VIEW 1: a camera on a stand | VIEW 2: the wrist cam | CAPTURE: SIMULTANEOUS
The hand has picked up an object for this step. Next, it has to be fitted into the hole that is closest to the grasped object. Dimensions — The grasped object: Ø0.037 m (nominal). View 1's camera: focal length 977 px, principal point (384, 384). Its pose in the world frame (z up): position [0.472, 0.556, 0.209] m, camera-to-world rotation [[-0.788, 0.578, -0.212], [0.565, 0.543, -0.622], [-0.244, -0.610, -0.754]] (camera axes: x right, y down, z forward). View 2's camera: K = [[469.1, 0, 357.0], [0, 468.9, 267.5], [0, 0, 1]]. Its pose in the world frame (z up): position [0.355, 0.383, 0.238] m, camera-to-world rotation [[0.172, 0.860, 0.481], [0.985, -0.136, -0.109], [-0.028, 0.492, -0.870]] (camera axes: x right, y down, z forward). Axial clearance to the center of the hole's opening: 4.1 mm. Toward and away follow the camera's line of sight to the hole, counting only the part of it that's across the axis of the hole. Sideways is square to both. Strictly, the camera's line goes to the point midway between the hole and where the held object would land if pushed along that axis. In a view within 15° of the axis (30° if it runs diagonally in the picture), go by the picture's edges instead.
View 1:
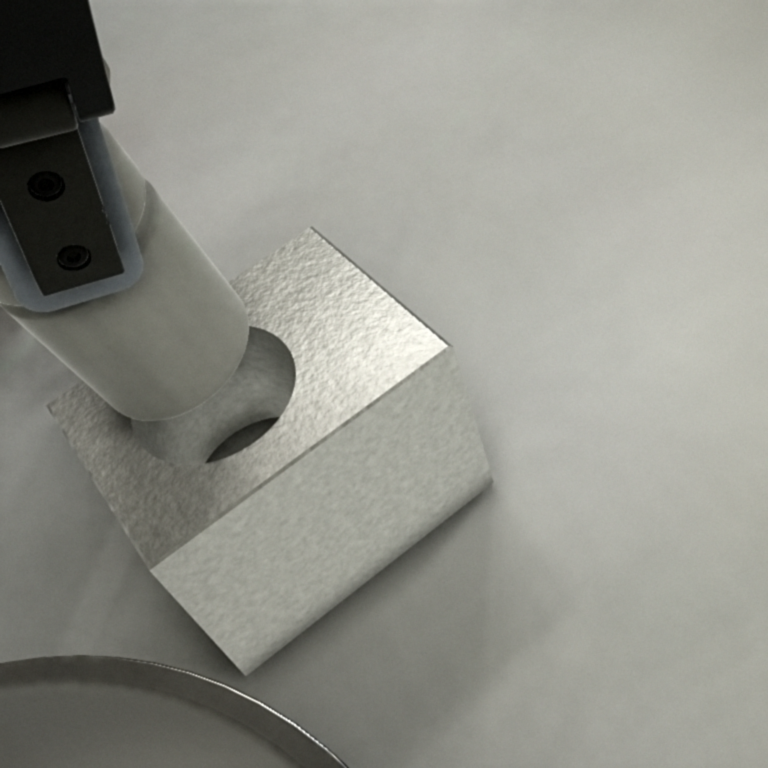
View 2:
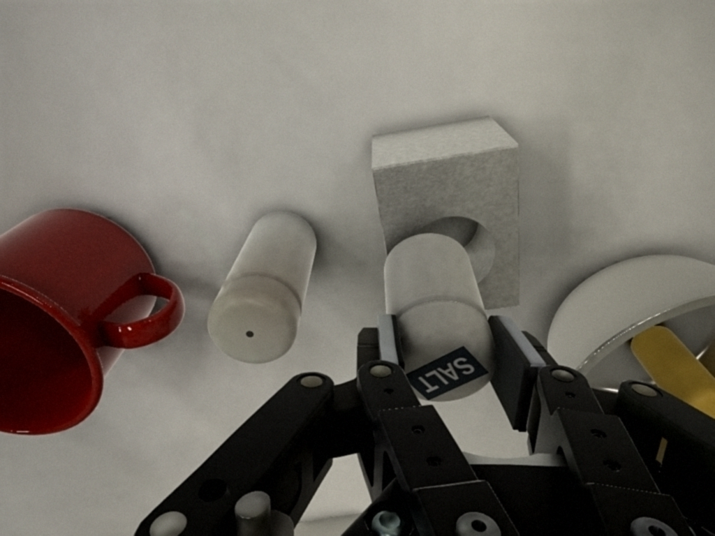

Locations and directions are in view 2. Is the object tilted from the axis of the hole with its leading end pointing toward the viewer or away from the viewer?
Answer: Toward

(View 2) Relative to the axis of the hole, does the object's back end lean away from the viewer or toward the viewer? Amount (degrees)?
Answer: 8° away
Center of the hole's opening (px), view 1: (212, 391)
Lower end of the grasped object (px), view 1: (179, 354)
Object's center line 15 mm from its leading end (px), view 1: (143, 315)
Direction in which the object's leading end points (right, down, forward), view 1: [0.36, 0.53, 0.77]
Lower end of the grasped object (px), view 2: (426, 266)
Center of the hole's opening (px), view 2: (450, 256)
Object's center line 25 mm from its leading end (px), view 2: (432, 304)
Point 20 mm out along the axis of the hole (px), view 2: (457, 279)
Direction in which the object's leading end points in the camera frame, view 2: [0.01, -0.61, 0.79]
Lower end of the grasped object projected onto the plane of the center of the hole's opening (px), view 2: (425, 261)
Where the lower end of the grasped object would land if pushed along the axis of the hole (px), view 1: (187, 366)
